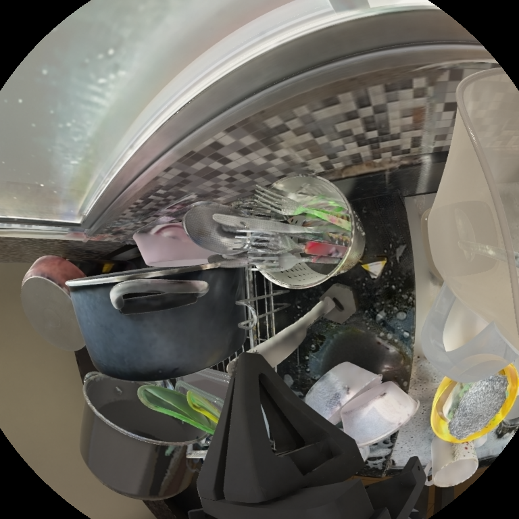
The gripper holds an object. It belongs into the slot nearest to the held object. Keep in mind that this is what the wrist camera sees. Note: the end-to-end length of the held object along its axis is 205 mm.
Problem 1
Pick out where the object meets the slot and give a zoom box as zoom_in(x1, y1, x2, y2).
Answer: zoom_in(280, 240, 380, 340)
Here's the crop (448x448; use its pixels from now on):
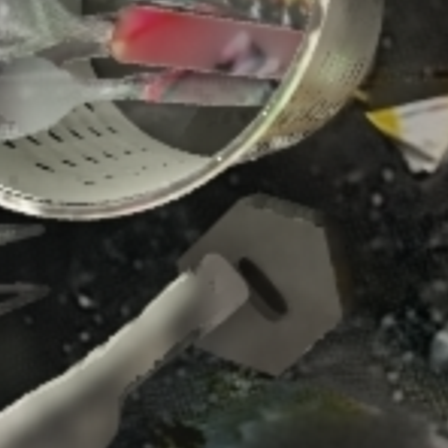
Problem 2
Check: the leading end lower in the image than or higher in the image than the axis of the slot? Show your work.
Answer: Leading end at [232, 271], slot at [258, 289]
Gap along the axis ≈ 10.8 mm
Pushed straight in, it lands at [241, 265]
Its miss has a component of 23.0 px toward the top of the picture
Scale that way ≈ 3.2 px/mm
Offset = 23.0 / 3.2 = 7.2 mm
So: Higher
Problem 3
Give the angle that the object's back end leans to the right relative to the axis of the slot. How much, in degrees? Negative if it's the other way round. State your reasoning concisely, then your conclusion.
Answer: Leading end at [232, 271]
50 mm back along its center line: [187, 312]
If it were straight, that would be at [182, 303]
The difference has a component of 5.8 px to the right
At about 3.8 px/mm, that's 5.8 / 3.8 = 1.5 mm
Its back end leans asin(1.5 / 50) = 2° that way, so its leading end points to the left
So: 2
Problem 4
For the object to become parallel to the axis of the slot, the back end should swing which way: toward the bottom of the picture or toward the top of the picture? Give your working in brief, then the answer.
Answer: Leading end at [232, 271]
50 mm back along its center line: [187, 312]
If it were straight, that would be at [182, 303]
The difference has a component of 8.9 px toward the bottom of the picture
At about 3.91 px/mm, that's 8.9 / 3.91 = 2.3 mm
Its back end leans asin(2.3 / 50) = 3° that way, so its leading end points toward the top of the picture
So: Up
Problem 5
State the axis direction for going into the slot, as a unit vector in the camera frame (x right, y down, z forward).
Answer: [0.56, 0.02, 0.83]
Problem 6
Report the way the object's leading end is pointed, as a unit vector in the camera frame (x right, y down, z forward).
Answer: [0.53, -0.03, 0.85]
